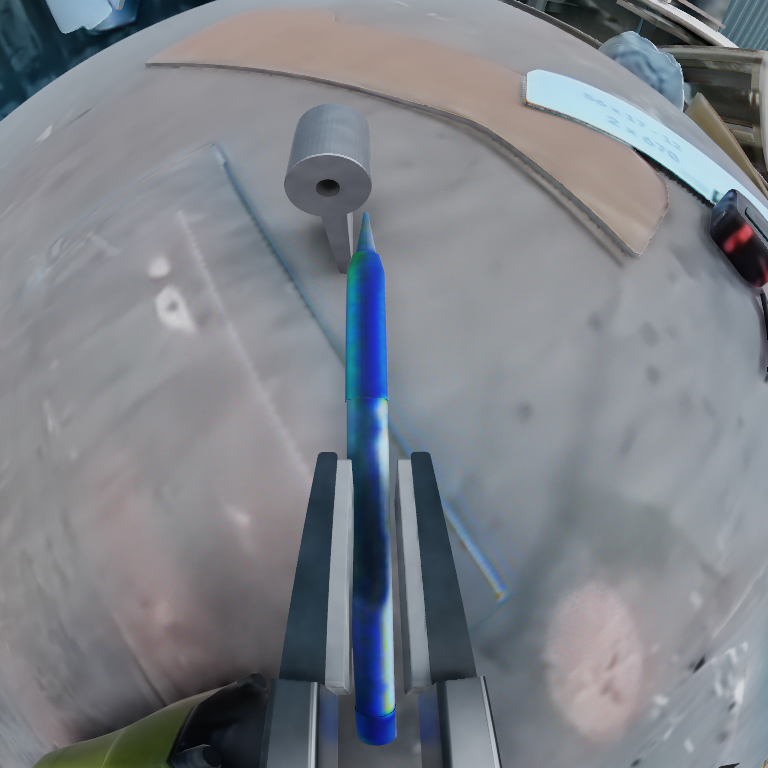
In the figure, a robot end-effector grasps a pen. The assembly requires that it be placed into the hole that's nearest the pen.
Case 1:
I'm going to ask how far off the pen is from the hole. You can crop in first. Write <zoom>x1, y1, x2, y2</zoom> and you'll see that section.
<zoom>300, 150, 450, 300</zoom>
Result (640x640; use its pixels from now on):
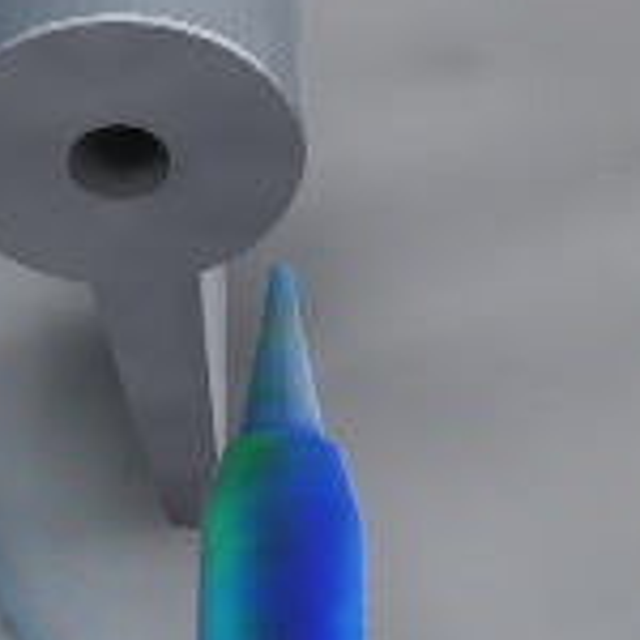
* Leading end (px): (280, 269)
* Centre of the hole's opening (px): (118, 163)
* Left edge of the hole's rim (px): (66, 163)
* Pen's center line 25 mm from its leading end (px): (280, 539)
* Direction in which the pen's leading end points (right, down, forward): [-0.02, -0.97, 0.25]
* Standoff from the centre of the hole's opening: 12.2 mm
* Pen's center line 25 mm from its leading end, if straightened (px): (285, 527)
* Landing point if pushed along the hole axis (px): (278, 167)

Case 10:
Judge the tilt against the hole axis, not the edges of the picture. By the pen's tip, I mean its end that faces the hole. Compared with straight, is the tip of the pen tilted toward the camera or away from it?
The tip is tilted 4° toward the camera.

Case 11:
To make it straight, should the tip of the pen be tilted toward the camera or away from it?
The tip should be tilted 4° away from the camera.

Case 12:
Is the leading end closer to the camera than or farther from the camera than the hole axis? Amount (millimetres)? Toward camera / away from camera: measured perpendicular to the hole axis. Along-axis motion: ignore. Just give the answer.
Farther, 0.2 mm

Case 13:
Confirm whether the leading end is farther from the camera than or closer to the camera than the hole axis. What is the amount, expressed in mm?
Farther, 0.2 mm

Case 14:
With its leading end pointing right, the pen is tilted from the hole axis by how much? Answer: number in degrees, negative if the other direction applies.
1
